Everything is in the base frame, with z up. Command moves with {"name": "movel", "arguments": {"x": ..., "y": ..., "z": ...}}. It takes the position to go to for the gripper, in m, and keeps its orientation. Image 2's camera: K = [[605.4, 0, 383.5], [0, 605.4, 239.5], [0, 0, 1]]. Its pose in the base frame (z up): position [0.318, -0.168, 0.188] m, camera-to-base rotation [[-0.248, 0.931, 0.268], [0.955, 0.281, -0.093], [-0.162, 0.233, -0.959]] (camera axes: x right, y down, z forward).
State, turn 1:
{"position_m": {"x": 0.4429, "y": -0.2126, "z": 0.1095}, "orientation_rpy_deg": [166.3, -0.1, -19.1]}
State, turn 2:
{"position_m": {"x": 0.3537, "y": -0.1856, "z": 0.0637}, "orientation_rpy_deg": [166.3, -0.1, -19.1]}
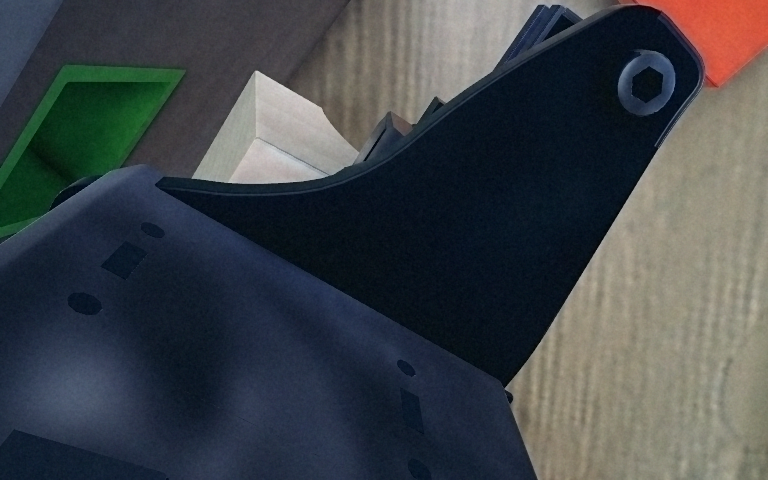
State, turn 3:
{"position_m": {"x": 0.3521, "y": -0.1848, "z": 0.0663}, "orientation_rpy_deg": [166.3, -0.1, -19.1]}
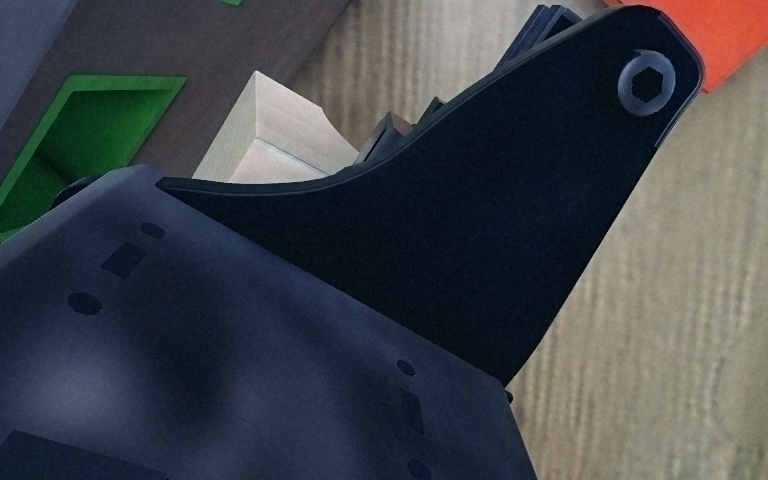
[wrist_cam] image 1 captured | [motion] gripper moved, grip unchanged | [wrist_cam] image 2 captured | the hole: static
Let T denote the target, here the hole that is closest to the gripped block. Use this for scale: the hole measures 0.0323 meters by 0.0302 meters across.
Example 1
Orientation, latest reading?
[166.3, -0.1, -19.1]
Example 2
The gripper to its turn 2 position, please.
{"name": "movel", "arguments": {"x": 0.3537, "y": -0.1856, "z": 0.0637}}
